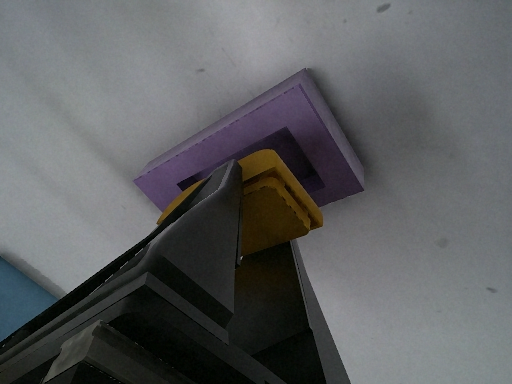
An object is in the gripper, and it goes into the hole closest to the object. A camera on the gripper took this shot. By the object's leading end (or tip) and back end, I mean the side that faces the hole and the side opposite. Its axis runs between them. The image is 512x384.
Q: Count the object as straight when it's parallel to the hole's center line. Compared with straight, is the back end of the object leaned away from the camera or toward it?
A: Away from the camera
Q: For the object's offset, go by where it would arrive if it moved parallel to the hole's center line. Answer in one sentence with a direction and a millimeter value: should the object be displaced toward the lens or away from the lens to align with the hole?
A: It should be displaced 1.5 mm away from the lens.
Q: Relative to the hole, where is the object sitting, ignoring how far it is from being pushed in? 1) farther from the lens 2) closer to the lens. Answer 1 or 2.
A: 2
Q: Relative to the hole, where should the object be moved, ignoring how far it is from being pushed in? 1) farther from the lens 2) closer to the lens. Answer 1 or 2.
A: 1
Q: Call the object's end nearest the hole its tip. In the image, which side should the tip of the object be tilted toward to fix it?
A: Right
